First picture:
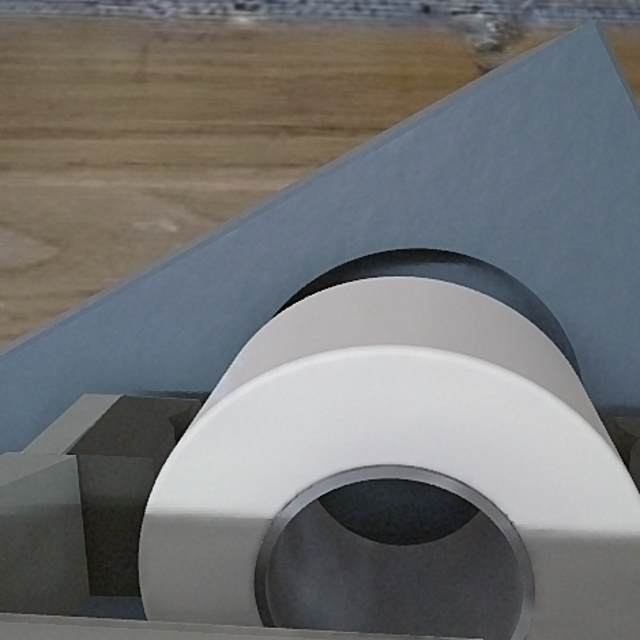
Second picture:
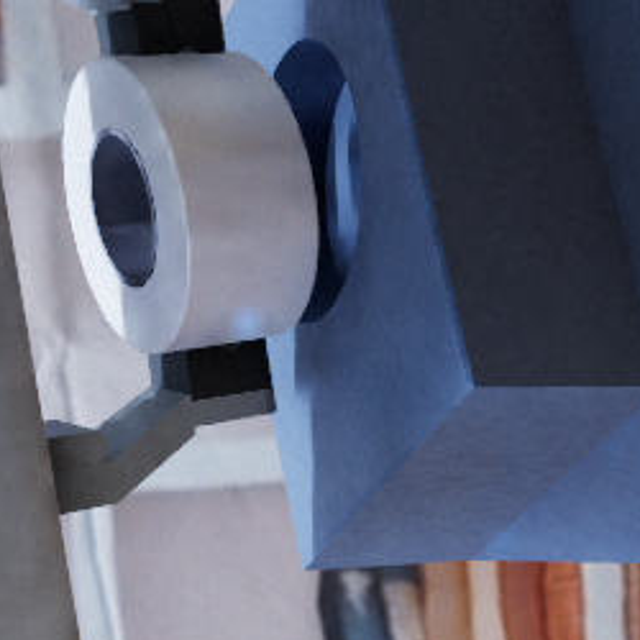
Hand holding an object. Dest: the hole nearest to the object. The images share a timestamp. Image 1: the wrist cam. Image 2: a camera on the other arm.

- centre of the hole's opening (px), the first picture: (413, 423)
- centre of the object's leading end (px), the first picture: (400, 461)
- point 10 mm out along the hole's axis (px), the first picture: (423, 451)
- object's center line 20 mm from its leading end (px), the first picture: (395, 560)
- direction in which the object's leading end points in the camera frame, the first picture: [0.05, -0.23, 0.97]
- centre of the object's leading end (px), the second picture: (251, 196)
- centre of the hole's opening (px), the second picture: (304, 182)
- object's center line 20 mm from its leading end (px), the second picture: (148, 205)
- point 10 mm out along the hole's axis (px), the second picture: (253, 179)
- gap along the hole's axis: 10.8 mm
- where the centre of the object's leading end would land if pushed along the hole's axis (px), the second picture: (306, 199)
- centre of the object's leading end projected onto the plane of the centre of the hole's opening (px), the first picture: (392, 429)
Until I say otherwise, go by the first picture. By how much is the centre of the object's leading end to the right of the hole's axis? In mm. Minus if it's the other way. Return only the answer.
-3.4
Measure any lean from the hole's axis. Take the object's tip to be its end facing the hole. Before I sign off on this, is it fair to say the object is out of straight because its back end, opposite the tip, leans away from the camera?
Yes
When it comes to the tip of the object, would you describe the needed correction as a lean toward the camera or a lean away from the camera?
Away
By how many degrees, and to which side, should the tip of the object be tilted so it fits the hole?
9.6° to the left
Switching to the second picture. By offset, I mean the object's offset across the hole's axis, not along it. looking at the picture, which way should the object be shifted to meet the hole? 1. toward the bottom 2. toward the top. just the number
2
